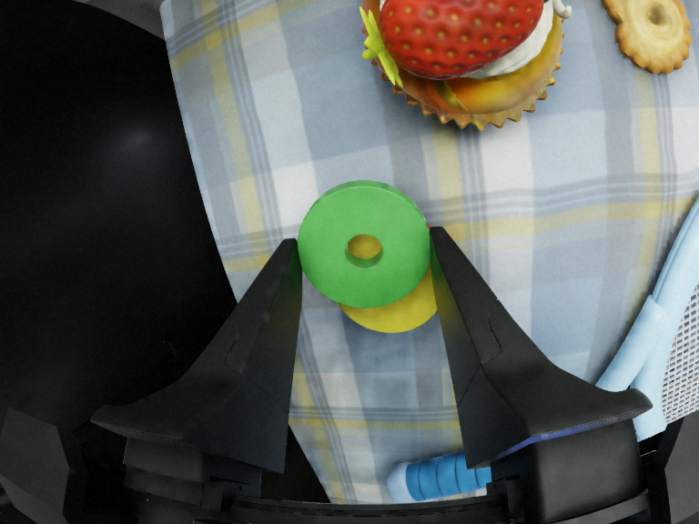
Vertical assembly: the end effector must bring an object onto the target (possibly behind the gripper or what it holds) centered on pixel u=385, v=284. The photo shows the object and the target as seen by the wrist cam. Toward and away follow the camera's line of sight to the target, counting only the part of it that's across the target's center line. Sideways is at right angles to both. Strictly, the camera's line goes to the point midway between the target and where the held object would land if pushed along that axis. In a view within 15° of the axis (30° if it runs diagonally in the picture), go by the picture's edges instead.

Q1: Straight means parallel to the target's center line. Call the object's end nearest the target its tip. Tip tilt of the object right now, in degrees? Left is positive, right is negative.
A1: +11°

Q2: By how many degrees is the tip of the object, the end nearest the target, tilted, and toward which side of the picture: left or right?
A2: 11° to the left

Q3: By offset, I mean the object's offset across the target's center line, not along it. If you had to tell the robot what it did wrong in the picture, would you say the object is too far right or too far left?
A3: I'd say it's too far left.

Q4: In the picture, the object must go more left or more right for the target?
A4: More right

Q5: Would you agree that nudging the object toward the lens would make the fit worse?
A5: Yes
